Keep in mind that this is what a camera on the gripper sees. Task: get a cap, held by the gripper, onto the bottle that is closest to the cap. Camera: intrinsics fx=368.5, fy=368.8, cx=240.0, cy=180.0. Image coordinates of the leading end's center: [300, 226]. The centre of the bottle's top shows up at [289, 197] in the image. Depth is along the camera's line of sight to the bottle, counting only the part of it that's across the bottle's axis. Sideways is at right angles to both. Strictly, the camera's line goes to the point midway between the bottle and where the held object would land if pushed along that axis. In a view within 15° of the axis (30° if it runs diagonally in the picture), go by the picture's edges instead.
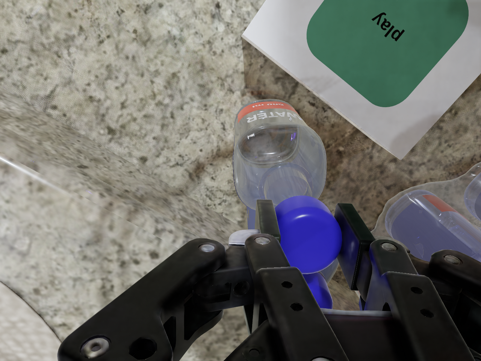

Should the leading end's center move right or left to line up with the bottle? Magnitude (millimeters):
0.5 mm left
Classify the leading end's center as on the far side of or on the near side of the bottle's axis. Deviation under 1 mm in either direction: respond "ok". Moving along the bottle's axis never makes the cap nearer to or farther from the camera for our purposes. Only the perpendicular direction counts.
far side
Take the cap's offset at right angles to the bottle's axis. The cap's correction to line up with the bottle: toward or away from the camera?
Toward
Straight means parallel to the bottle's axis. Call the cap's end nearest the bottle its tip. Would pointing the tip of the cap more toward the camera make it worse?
No
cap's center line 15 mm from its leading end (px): [305, 239]
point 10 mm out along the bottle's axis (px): [291, 205]
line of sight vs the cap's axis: 23.6°
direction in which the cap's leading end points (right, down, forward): [-0.01, -0.25, 0.97]
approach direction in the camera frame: [-0.01, -0.35, 0.94]
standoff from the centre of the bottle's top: 31.0 mm
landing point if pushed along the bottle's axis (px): [291, 200]
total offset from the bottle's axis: 1.9 mm
